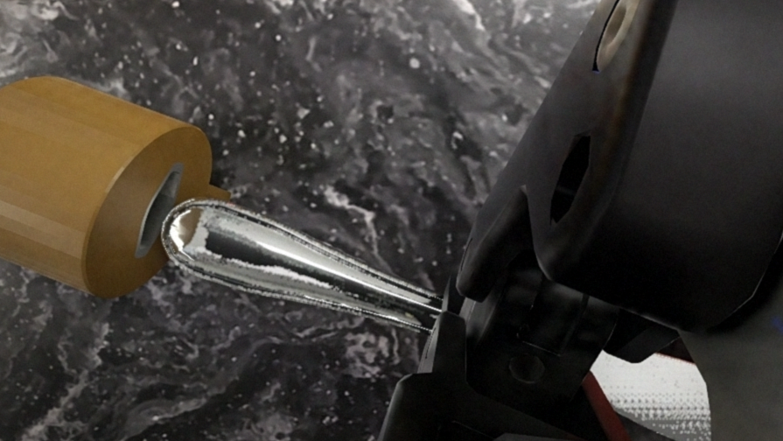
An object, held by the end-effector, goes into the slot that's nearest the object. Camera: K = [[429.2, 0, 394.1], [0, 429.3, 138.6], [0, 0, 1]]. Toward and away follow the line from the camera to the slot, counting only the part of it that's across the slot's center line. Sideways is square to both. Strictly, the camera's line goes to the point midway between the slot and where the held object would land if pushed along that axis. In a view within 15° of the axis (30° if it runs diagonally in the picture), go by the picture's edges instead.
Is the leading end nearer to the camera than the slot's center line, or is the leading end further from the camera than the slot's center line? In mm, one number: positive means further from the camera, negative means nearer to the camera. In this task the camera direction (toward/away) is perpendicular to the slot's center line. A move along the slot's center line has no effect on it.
1.9
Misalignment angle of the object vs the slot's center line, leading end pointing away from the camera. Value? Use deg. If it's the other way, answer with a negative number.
-3
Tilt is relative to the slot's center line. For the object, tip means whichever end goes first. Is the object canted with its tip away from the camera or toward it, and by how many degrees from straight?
Tip toward the camera, 3°
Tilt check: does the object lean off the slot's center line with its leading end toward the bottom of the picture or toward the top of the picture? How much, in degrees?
2 degrees down
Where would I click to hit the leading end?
(164,221)
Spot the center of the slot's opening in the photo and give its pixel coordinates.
(160,209)
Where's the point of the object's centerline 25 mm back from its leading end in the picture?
(255,252)
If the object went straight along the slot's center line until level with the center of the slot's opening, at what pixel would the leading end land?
(158,219)
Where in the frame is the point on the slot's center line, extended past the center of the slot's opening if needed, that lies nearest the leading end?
(166,211)
